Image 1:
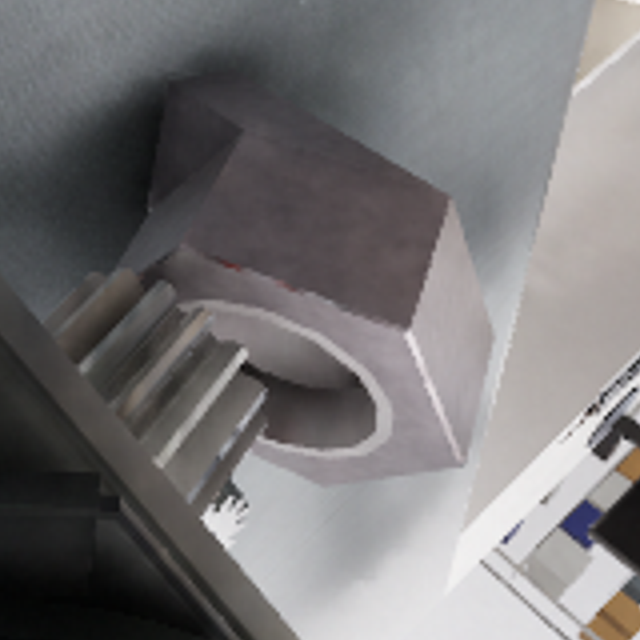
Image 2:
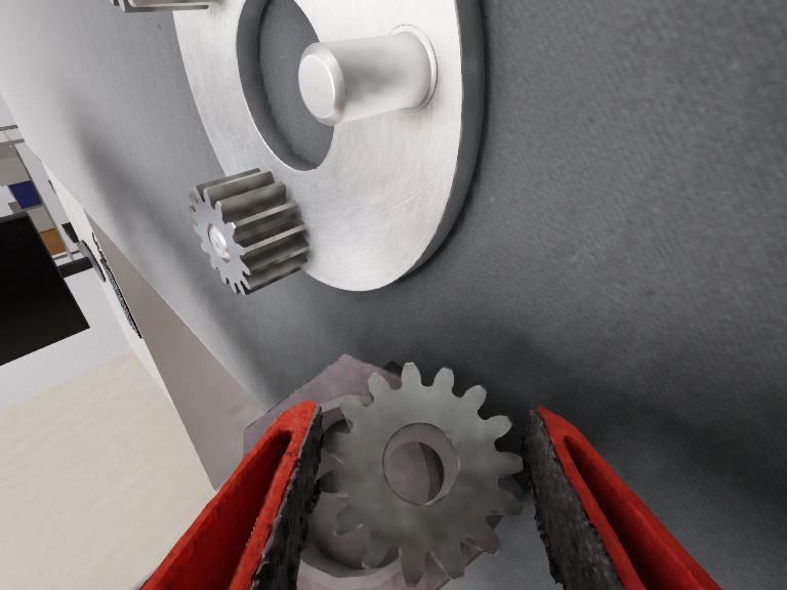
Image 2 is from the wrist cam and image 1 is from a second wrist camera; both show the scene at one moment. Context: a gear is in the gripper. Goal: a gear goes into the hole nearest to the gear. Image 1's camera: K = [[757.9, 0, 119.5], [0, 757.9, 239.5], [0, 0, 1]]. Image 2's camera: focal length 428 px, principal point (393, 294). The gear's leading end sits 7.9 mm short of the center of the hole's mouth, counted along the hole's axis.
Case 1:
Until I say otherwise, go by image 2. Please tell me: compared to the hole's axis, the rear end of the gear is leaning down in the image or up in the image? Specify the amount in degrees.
1° up
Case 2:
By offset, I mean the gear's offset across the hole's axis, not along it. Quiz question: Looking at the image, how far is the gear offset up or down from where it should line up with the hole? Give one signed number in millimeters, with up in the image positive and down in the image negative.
+2.2 mm
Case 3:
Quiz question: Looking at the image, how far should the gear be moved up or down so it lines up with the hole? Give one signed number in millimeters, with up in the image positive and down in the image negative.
-2.2 mm
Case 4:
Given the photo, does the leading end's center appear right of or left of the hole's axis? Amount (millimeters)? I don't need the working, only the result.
19.2 mm right
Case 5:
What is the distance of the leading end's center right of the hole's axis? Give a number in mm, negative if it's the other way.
19.2
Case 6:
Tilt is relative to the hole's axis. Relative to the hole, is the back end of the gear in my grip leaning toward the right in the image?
Yes
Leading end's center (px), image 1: (167, 359)
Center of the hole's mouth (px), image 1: (262, 384)
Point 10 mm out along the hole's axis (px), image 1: (243, 428)
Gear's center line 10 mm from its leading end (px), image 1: (135, 396)
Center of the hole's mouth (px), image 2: (350, 483)
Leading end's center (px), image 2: (414, 472)
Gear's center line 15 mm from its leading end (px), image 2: (418, 467)
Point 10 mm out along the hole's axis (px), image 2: (339, 482)
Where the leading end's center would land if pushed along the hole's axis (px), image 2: (418, 474)
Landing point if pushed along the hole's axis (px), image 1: (184, 326)
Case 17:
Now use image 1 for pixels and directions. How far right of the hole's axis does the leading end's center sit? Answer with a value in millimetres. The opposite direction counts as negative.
-18.0
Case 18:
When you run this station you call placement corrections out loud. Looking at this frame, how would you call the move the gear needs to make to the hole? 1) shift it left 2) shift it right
2
